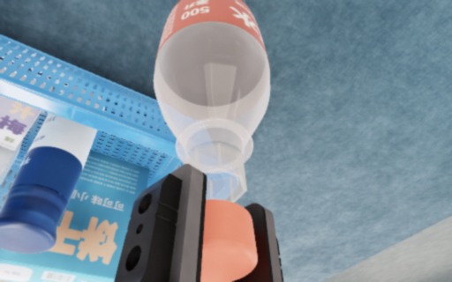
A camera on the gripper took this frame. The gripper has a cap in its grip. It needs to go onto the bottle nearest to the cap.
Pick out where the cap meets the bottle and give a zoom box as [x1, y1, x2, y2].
[140, 122, 300, 282]
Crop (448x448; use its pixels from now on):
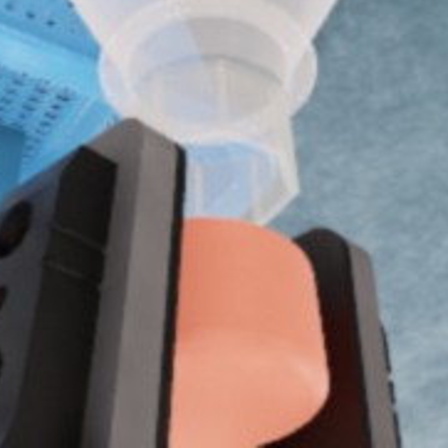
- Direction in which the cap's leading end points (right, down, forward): [-0.07, -0.69, 0.72]
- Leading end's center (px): (196, 279)
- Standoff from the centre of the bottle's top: 12 mm
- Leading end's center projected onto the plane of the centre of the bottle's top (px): (195, 203)
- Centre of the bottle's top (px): (210, 188)
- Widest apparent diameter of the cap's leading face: 231 px
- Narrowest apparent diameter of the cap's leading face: 125 px
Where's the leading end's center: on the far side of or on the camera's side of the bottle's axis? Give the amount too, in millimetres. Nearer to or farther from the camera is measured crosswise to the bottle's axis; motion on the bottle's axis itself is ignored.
3 mm to the far side
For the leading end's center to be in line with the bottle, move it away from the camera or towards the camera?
Towards
